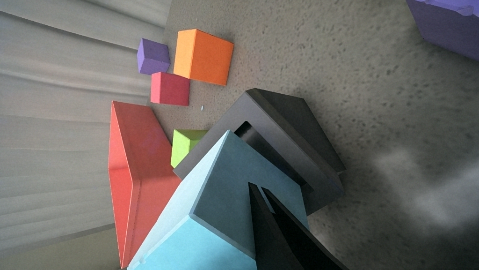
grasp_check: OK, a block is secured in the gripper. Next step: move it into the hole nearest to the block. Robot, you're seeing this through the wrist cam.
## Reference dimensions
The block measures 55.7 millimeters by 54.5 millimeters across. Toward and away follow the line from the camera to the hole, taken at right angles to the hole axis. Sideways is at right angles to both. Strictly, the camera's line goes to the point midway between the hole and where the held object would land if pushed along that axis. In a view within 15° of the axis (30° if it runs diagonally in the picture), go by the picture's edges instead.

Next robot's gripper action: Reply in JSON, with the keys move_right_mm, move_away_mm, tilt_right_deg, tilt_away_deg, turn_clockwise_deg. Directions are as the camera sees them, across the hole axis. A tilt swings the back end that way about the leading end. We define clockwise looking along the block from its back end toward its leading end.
{"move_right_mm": 5.2, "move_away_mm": -0.4, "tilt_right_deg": -11, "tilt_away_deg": -4, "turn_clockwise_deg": 2}
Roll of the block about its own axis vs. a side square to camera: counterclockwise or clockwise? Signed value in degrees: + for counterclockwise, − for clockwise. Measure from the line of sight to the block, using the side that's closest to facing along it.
-29
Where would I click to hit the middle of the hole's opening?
(248, 181)
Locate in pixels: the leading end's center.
(237, 184)
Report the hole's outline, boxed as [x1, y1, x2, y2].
[192, 119, 314, 231]
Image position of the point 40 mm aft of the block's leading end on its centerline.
(224, 244)
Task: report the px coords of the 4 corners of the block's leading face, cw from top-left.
(229, 128), (300, 185), (243, 226), (180, 182)
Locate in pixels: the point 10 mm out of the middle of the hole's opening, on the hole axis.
(244, 189)
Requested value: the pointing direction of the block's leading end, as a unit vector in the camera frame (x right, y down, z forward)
[0.14, -0.44, 0.89]
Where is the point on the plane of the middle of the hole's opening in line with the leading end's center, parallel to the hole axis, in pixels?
(240, 177)
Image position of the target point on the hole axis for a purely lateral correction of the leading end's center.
(244, 187)
